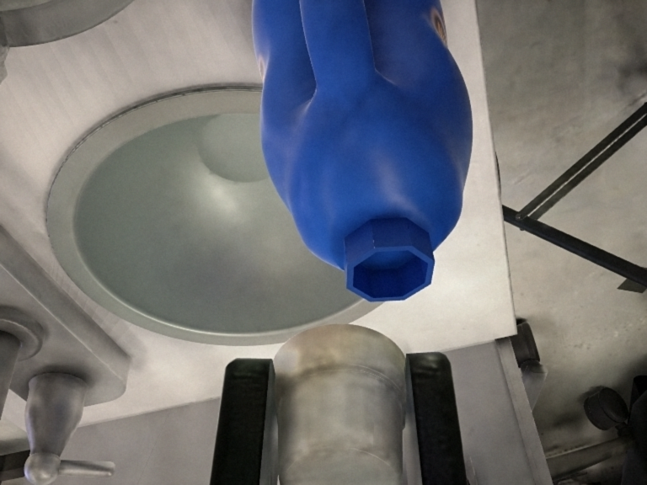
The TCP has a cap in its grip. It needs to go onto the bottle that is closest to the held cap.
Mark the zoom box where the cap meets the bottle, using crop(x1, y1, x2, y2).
crop(120, 115, 490, 485)
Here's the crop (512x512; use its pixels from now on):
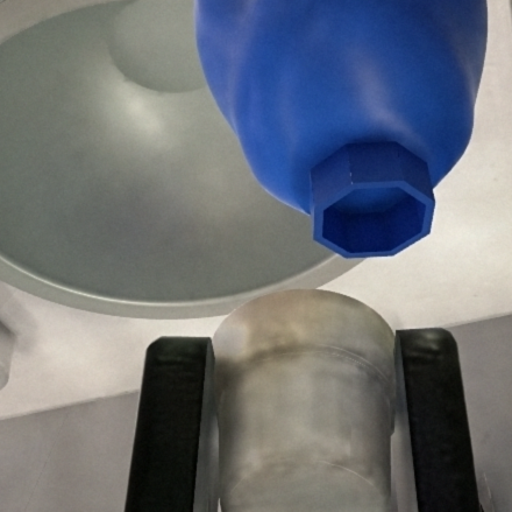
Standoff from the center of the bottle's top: 25.7 mm
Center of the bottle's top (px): (373, 222)
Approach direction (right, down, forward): [-0.07, -0.75, 0.66]
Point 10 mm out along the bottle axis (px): (382, 275)
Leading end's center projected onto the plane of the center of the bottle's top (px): (289, 204)
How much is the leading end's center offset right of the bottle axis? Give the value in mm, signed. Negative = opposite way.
-12.3
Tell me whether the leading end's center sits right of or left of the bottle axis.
Left
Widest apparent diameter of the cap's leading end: 189 px
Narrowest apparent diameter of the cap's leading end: 132 px
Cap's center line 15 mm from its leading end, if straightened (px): (314, 464)
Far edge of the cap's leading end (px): (313, 418)
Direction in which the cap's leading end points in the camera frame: [0.02, -0.58, 0.81]
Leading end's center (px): (303, 355)
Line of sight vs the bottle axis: 52.4 degrees
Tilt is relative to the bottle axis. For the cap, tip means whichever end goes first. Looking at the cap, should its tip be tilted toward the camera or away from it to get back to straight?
toward
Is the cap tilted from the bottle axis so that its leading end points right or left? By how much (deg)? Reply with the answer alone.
3.3 degrees right
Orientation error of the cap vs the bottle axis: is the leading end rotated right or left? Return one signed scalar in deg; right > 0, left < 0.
3.3
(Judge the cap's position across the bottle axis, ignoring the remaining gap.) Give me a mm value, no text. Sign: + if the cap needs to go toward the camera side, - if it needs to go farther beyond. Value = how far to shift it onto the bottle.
-7.0
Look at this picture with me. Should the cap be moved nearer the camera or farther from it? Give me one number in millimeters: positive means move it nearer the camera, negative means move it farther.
-7.0 mm
